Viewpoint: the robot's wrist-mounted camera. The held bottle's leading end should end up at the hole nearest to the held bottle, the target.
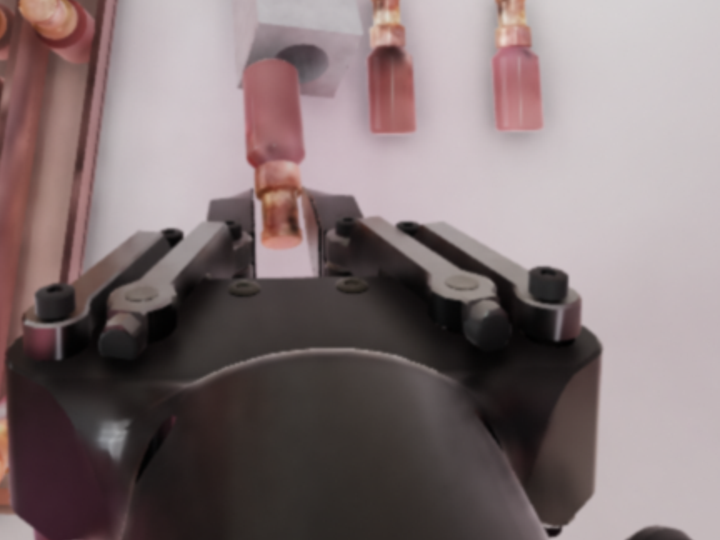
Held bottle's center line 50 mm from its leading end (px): (280, 212)
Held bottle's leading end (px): (269, 71)
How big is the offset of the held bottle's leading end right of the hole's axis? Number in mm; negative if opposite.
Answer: -10.6
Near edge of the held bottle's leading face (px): (267, 57)
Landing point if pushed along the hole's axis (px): (269, 62)
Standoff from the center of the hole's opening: 4.3 mm
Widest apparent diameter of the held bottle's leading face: 55 px
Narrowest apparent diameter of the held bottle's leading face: 28 px
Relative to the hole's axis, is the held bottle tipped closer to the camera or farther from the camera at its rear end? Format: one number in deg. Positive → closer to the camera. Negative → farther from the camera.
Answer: -10.6
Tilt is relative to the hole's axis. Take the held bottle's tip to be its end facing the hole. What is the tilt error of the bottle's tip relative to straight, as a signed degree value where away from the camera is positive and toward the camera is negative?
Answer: -10.6°
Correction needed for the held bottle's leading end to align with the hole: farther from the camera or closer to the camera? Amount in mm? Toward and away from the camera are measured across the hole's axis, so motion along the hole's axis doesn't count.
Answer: Farther, 3.0 mm
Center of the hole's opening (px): (300, 64)
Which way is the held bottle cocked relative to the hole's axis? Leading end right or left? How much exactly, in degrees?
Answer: Right, 1.5 degrees
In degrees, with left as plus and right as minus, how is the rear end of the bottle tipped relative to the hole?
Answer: +1.5°
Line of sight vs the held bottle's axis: 59.0 degrees
